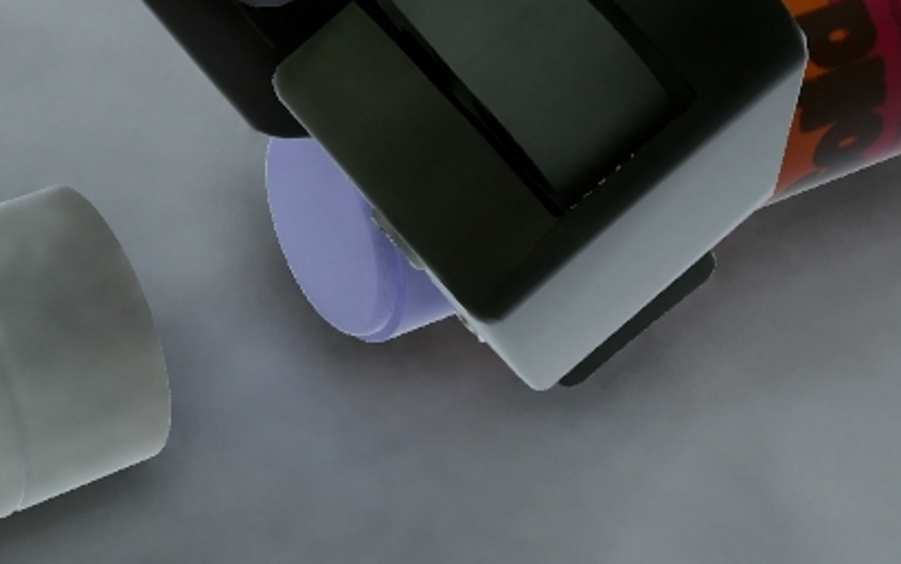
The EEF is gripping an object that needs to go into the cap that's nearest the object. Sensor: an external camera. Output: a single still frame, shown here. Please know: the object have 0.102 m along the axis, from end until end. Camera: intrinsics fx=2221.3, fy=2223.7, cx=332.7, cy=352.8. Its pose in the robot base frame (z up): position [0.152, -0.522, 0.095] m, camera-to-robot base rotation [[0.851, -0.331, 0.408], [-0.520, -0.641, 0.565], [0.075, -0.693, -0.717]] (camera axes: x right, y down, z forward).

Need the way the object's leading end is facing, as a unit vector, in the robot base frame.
[-1.00, 0.01, -0.01]

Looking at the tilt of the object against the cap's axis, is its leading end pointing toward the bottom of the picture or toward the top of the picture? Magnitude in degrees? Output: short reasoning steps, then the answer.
Leading end at (319, 228)
50 mm back along its center line: (697, 94)
If it were straight, that would be at (693, 93)
The difference has a component of 2.1 px toward the bottom of the picture
At about 8.79 px/mm, that's 2.1 / 8.79 = 0.2 mm
Its tail end leans asin(0.2 / 50) = 0° that way
Final answer: 0°

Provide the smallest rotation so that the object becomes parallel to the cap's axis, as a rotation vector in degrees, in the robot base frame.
[0, 0, 1]

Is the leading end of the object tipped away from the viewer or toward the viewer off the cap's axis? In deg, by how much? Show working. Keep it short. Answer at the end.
Leading end at (319, 228)
50 mm back along its center line: (697, 94)
If it were straight, that would be at (693, 93)
The difference has a component of 3.7 px toward the viewer
At about 5.13 px/mm, that's 3.7 / 5.13 = 0.7 mm
Its tail end leans asin(0.7 / 50) = 1° that way, so its leading end points away from the viewer
Final answer: Away, 1°

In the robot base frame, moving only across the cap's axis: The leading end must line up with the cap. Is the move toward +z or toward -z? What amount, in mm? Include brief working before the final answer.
Move toward the bottom of the picture ≈ 1.4 mm, along [0.00, -0.75, -0.66]
Move away from the viewer ≈ 1.3 mm, along [0.00, 0.66, -0.75]
z: 1.4 × -0.66 + 1.3 × -0.75 = -1.9 mm
Final answer: -z, 1.9 mm

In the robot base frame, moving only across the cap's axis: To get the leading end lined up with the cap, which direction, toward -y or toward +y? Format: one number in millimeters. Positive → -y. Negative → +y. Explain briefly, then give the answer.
Move toward the bottom of the picture ≈ 1.4 mm, along [0.00, -0.75, -0.66]
Move away from the viewer ≈ 1.3 mm, along [0.00, 0.66, -0.75]
y: 1.4 × -0.75 + 1.3 × 0.66 = -0.2 mm
Final answer: 0.2
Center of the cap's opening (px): (102, 321)
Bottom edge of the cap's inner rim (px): (149, 447)
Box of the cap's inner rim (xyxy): [42, 195, 166, 445]
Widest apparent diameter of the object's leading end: 233 px
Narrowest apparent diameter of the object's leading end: 95 px
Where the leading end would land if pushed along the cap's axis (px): (102, 307)
